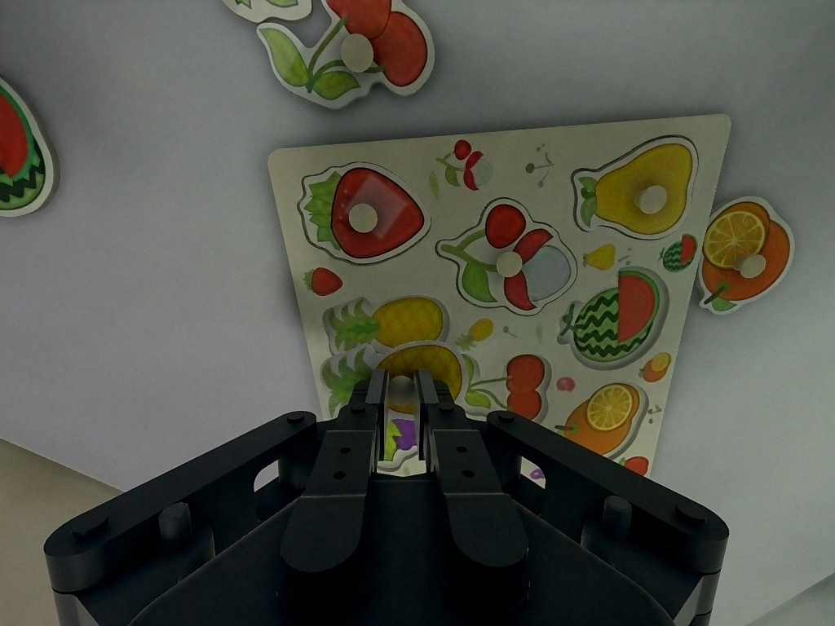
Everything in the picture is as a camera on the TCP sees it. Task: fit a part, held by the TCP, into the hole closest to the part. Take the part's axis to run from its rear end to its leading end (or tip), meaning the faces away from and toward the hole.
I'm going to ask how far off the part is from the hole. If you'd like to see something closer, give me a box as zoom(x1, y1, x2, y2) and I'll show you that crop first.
zoom(300, 200, 540, 440)
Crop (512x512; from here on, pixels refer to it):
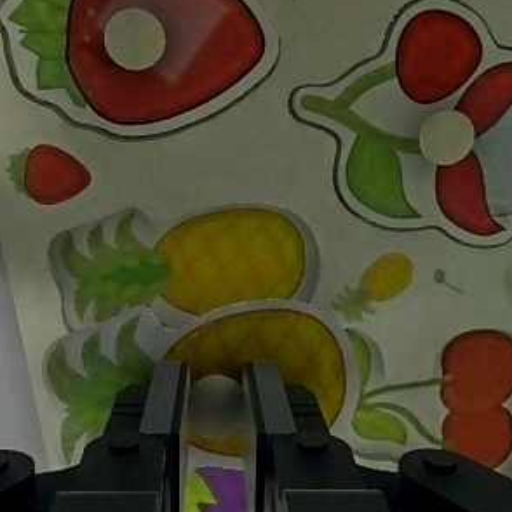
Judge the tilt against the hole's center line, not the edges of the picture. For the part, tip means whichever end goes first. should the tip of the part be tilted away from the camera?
no
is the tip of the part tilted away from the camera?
yes
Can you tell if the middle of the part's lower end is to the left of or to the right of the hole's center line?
Right
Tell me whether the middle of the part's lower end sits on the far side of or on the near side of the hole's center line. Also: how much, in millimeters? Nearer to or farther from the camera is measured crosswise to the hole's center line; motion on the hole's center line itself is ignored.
Far side, 9.8 mm
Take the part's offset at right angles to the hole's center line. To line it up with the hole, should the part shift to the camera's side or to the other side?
the camera's side
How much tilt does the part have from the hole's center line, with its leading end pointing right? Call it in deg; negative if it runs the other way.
0.9
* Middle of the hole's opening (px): (187, 278)
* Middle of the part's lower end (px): (204, 385)
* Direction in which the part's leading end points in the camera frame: [-0.06, 0.03, 1.00]
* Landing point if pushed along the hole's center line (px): (203, 311)
